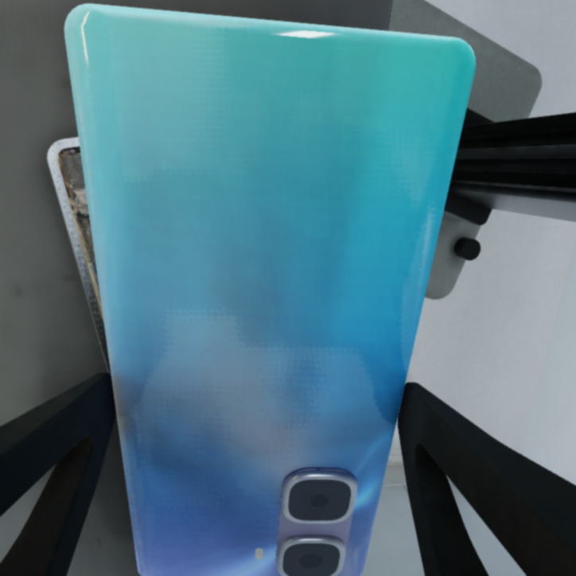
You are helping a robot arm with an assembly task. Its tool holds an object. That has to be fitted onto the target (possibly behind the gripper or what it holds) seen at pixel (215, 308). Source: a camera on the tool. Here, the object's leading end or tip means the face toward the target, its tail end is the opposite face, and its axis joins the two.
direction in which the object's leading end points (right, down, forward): [-0.04, -0.44, 0.90]
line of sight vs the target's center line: 18 degrees
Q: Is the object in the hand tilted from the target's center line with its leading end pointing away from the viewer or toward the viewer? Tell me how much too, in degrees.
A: toward, 10 degrees
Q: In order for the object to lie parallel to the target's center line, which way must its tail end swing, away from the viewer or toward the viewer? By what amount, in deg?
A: toward, 10 degrees
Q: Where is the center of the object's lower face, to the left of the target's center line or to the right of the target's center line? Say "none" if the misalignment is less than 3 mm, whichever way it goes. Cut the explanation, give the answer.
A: right
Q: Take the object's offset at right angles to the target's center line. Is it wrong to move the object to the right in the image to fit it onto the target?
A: Yes
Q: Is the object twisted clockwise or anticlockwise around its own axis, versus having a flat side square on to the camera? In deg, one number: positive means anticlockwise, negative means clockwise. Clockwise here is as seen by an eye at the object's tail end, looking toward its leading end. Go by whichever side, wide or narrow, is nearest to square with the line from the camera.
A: 1
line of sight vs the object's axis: 41 degrees
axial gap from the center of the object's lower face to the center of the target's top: 3.0 cm
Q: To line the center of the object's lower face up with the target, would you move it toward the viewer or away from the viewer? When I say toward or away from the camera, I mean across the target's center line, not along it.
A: toward
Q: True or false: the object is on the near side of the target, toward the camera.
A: False
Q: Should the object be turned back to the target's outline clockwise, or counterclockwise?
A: counterclockwise
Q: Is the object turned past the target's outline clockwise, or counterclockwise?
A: clockwise
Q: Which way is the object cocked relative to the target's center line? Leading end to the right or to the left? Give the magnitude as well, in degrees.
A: right, 14 degrees
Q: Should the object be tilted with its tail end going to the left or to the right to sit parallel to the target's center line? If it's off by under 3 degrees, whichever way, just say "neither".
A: right
